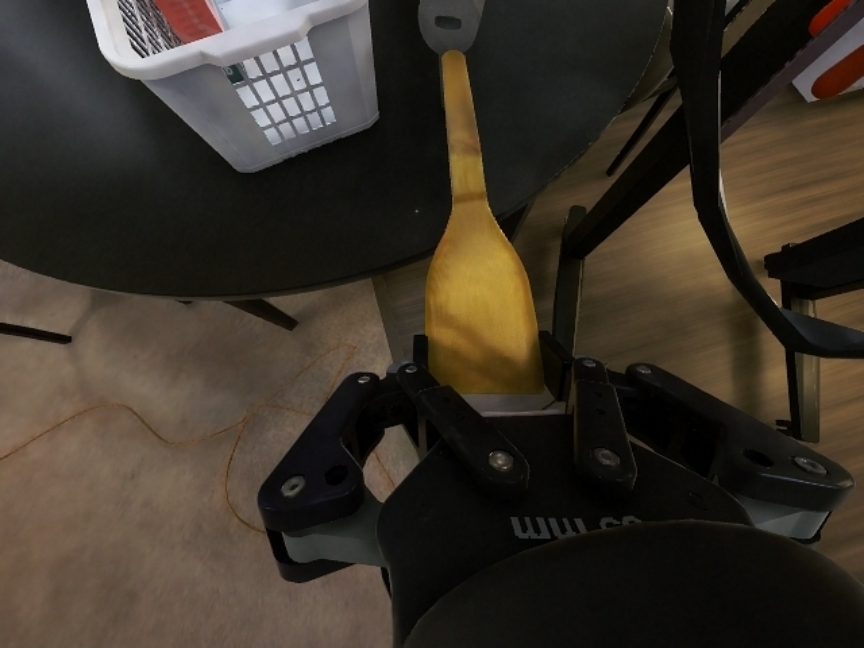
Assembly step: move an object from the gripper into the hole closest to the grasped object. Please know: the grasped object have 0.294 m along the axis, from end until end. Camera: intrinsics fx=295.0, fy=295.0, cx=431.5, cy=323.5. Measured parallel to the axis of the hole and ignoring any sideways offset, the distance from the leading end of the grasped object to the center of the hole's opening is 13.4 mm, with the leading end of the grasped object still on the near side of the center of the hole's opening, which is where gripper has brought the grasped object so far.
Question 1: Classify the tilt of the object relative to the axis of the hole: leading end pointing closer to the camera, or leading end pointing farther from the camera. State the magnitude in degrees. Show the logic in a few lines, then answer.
Leading end at [452, 54]
50 mm back along its center line: [456, 90]
If it were straight, that would be at [441, 99]
The difference has a component of 11.9 px closer to the camera
At about 1.16 px/mm, that's 11.9 / 1.16 = 10.3 mm
Its back end leans asin(10.3 / 50) = 12° that way, so its leading end points farther from the camera
=> Farther, 12 degrees
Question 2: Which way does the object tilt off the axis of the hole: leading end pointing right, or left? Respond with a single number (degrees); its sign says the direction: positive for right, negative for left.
-11
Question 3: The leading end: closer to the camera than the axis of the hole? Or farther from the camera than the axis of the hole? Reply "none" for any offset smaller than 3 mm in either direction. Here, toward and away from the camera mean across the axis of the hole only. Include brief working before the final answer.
Leading end at [452, 54], hole at [448, 22]
Gap along the axis ≈ 13.4 mm
Pushed straight in, it lands at [455, 42]
Its miss has a component of 15.4 px farther from the camera
Scale that way ≈ 1.34 px/mm
Offset = 15.4 / 1.34 = 11.5 mm
=> Farther
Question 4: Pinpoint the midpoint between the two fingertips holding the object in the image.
[478, 344]
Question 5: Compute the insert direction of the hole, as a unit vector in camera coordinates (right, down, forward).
[0.20, -0.95, 0.22]
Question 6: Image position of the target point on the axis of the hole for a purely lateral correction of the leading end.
[445, 34]
